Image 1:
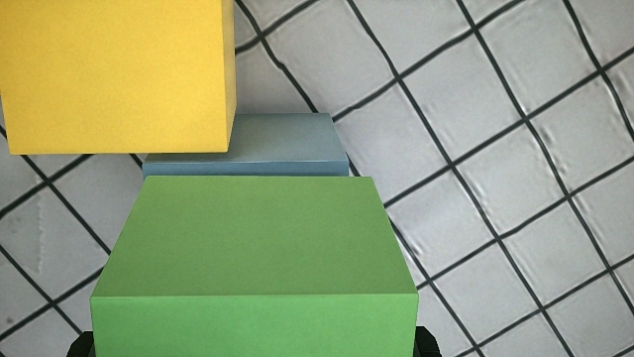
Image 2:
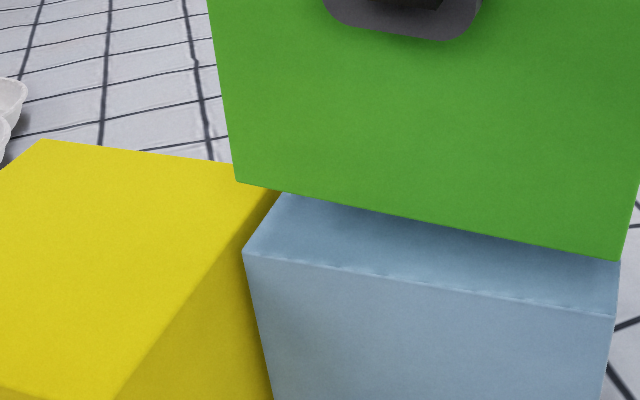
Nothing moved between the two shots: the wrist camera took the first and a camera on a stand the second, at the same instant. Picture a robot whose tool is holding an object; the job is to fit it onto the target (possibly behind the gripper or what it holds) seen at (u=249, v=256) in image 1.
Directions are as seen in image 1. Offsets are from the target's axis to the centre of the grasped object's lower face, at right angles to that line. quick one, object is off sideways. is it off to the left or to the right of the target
to the right

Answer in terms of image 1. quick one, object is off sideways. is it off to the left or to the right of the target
to the right

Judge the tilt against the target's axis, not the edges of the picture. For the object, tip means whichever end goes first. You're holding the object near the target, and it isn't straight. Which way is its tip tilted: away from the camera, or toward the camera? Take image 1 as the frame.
toward
